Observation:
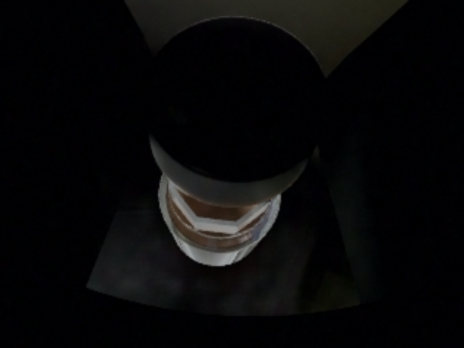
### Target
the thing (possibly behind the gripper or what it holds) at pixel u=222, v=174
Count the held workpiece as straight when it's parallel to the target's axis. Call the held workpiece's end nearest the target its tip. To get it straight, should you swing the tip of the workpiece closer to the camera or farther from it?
farther
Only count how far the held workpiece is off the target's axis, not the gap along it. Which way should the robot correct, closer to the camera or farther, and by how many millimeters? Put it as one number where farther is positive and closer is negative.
-2.1 mm
